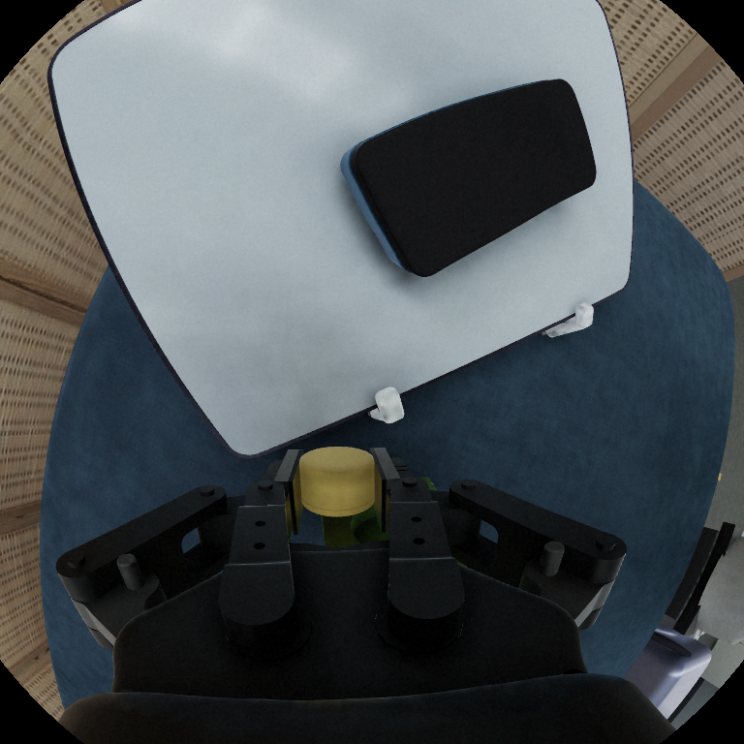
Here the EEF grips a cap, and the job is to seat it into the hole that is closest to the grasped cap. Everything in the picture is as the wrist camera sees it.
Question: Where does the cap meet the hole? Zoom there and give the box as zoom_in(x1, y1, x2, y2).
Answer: zoom_in(180, 300, 510, 630)
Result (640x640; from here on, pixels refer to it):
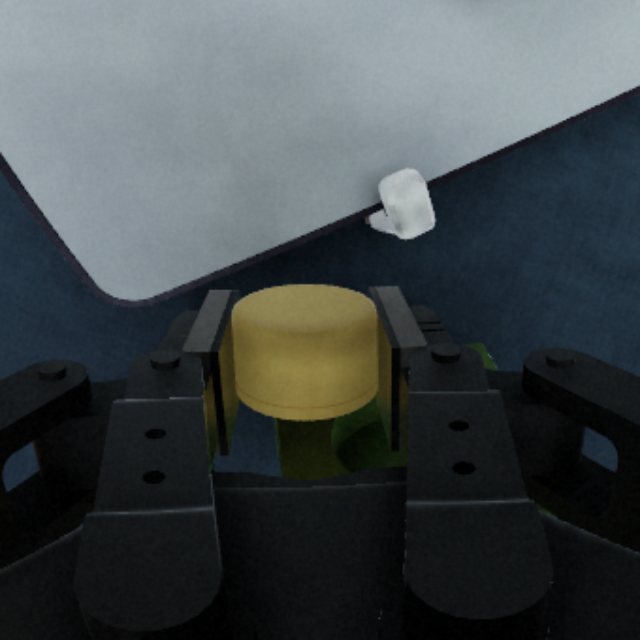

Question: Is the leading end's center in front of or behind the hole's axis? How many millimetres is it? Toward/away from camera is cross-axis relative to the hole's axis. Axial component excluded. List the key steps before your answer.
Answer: Leading end at (307, 385), hole at (408, 434)
Gap along the axis ≈ 10.6 mm
Pushed straight in, it lands at (309, 419)
Its miss has a component of 14.5 px away from the viewer
Scale that way ≈ 3.12 px/mm
Offset = 14.5 / 3.12 = 4.6 mm
Answer: behind, 4.6 mm

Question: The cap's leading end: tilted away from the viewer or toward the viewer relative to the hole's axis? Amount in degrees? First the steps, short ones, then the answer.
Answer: If it were straight, the cap would be seen about 48° from end-on
It's seen about 62° from end-on
Its tail end leans 62 - 48 = 14° away from the viewer, so its leading end points toward the viewer
Answer: toward, 14°

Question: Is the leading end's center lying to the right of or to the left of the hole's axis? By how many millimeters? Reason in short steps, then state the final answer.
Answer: Leading end at (307, 385), hole at (408, 434)
Gap along the axis ≈ 10.6 mm
Pushed straight in, it lands at (309, 419)
Its miss has a component of 99.8 px to the left
Scale that way ≈ 4.53 px/mm
Offset = 99.8 / 4.53 = 22.0 mm
Answer: left, 22.0 mm

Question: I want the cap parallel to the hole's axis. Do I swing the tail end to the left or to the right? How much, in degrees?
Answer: right, 1°

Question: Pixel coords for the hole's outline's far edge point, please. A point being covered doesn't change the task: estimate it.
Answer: (404, 385)

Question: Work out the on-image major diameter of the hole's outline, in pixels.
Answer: 153 px

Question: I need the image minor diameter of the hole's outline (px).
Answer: 107 px

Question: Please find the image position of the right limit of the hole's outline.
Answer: (484, 432)

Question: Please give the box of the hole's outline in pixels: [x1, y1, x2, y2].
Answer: [331, 385, 484, 492]

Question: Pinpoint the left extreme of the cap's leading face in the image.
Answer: (236, 382)

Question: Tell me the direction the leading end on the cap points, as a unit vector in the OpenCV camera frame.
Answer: [0.00, 0.99, 0.10]

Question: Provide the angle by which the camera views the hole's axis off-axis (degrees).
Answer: 44°

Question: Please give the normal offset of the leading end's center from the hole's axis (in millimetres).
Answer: 22.5 mm
